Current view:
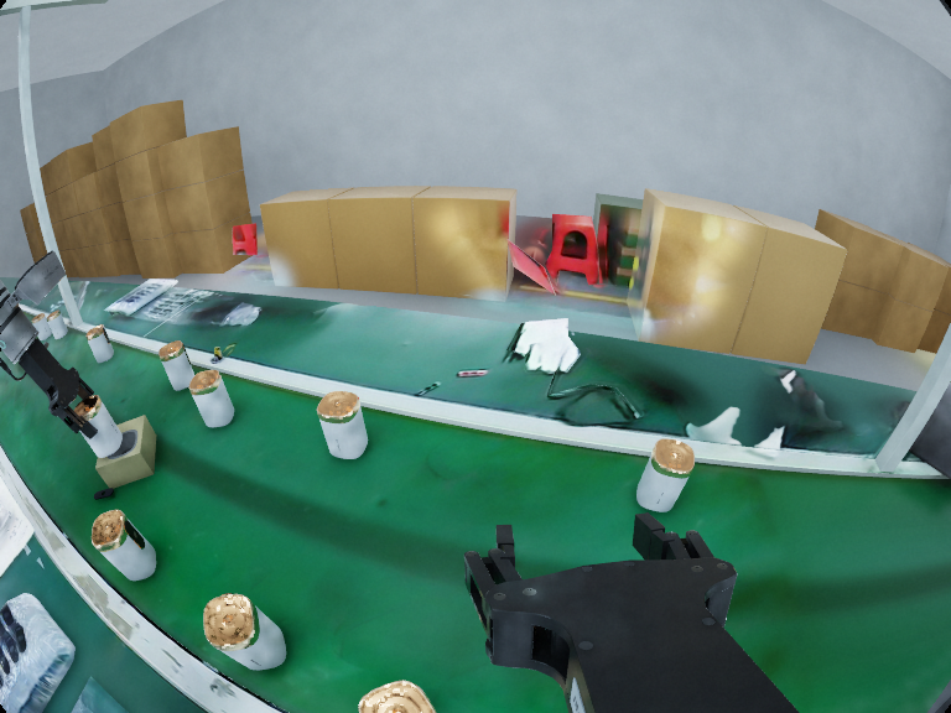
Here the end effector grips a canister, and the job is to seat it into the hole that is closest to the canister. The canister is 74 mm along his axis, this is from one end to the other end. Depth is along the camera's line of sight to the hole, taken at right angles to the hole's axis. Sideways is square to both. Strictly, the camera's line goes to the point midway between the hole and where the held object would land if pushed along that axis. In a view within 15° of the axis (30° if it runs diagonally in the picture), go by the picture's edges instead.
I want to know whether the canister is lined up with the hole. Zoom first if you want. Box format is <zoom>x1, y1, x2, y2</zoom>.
<zoom>40, 380, 170, 510</zoom>
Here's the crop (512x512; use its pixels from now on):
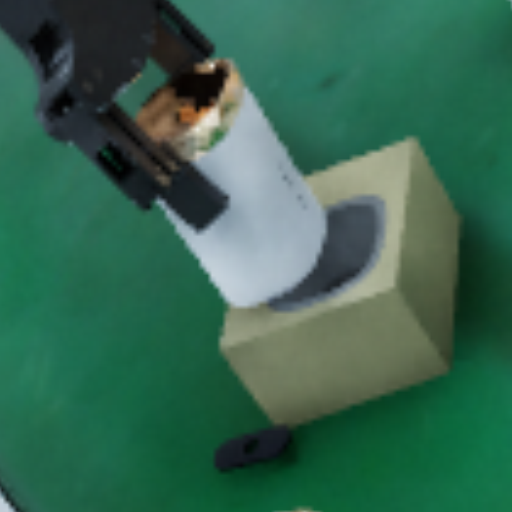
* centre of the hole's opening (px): (325, 252)
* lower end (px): (278, 259)
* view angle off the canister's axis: 62.6°
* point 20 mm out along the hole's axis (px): (300, 211)
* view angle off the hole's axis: 59.7°
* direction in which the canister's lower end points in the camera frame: [0.05, 0.83, 0.56]
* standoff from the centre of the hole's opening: 1.8 mm
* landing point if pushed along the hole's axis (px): (280, 262)
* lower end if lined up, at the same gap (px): (323, 248)
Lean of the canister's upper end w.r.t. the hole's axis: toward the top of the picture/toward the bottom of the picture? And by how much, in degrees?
2.0° down
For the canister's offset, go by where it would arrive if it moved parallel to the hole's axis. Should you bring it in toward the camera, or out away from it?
In toward the camera
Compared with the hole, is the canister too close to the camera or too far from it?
Too far
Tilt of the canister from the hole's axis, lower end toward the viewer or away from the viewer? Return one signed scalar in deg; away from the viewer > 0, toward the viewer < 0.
-2.2
